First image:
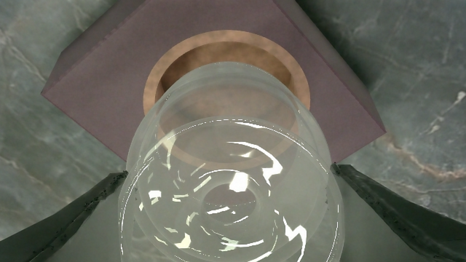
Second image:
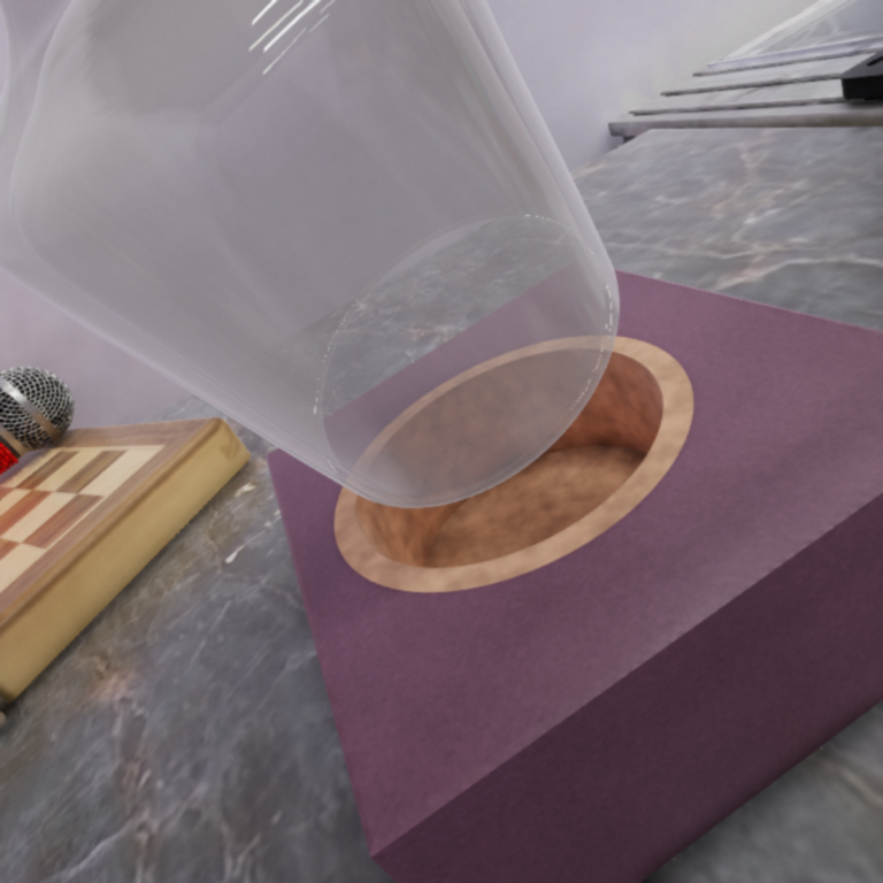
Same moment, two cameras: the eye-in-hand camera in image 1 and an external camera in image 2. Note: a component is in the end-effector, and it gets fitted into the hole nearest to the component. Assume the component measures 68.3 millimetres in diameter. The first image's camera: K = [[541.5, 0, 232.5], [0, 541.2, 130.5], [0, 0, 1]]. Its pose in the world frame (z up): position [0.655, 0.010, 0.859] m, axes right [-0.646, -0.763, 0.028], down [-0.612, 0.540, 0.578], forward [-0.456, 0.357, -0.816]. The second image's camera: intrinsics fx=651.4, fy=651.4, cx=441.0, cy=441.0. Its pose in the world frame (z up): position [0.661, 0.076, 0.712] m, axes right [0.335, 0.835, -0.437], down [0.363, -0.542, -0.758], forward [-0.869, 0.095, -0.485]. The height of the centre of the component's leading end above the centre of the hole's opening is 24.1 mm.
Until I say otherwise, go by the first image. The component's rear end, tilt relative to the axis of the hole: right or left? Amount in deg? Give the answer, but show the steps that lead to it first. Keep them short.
Leading end at (228, 137)
50 mm back along its center line: (229, 165)
If it were straight, that would be at (231, 216)
The difference has a component of 0.2 px left
At about 2.74 px/mm, that's 0.2 / 2.74 = 0.1 mm
Its rear end leans asin(0.1 / 50) = 0° that way
So: 0°
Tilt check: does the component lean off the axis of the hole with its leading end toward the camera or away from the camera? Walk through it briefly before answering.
Leading end at (228, 137)
50 mm back along its center line: (229, 165)
If it were straight, that would be at (231, 216)
The difference has a component of 42.3 px toward the camera
At about 2.06 px/mm, that's 42.3 / 2.06 = 20.5 mm
Its rear end leans asin(20.5 / 50) = 24° that way, so its leading end points away from the camera
So: Away
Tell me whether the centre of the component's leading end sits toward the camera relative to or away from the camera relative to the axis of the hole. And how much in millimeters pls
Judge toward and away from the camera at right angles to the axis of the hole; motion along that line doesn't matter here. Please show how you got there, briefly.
The first image: leading end at (228, 137), hole at (227, 106)
The second image: leading end at (450, 347), hole at (497, 442)
Let g be the gap along the axis, d the offset away from the first image's camera, and s the offset to the right in the first image
s ≈ 0.1 mm
In the first image it looks 13.7 mm out along the axis: 0.54 g + 0.84 d = 13.7
In the second image it looks 20.9 mm out along the axis: 0.85 g + 0.46 d + 0.24 s = 20.9
Solving: g = 24.1 mm, d = 0.8 mm
So: Away, 0.8 mm
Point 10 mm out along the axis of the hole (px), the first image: (227, 118)
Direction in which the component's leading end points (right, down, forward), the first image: [-0.01, -0.19, 0.98]
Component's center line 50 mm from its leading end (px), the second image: (273, 154)
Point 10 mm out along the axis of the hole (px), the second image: (478, 406)
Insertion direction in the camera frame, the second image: [0.44, 0.76, 0.49]
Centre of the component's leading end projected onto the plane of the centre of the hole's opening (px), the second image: (498, 440)
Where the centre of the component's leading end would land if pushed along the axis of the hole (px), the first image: (227, 108)
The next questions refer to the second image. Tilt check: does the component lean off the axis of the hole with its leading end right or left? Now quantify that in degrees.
Right, 11°
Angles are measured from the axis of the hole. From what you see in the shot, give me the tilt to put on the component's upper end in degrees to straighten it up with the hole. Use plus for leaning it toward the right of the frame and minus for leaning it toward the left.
11°
